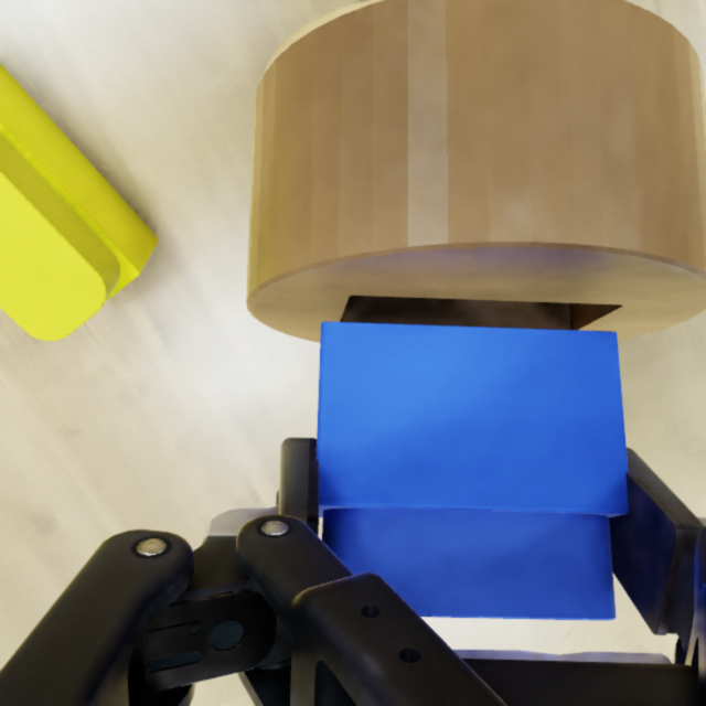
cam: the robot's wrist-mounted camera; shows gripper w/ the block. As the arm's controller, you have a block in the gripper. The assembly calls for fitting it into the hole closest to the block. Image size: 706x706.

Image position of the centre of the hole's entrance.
(471, 315)

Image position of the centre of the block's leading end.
(457, 347)

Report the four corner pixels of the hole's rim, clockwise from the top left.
(349, 295), (624, 305), (571, 332), (338, 325)

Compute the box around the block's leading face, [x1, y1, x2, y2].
[320, 320, 618, 370]

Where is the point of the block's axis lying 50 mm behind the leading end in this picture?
(461, 573)

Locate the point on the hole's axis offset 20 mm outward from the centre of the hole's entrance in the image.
(473, 396)

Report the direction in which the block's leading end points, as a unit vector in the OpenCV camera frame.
[0.02, -0.96, 0.29]

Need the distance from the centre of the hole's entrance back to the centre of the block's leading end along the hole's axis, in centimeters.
1.0 cm

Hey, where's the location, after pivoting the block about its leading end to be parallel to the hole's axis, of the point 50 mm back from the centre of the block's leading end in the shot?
(460, 571)

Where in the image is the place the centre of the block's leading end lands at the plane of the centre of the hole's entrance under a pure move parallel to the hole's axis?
(457, 304)

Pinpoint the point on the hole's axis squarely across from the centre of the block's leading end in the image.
(472, 356)

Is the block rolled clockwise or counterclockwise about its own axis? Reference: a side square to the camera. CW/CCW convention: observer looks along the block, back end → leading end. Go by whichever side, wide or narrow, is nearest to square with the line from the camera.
Clockwise

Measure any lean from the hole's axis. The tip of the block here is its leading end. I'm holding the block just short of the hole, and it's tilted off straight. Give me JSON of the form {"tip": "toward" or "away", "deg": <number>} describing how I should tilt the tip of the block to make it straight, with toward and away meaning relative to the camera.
{"tip": "toward", "deg": 7}

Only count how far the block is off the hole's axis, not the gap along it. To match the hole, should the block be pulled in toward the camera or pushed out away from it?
Pushed out

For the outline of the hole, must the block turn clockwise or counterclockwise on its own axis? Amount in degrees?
Clockwise, 3°

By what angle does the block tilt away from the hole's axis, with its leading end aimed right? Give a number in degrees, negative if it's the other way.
0
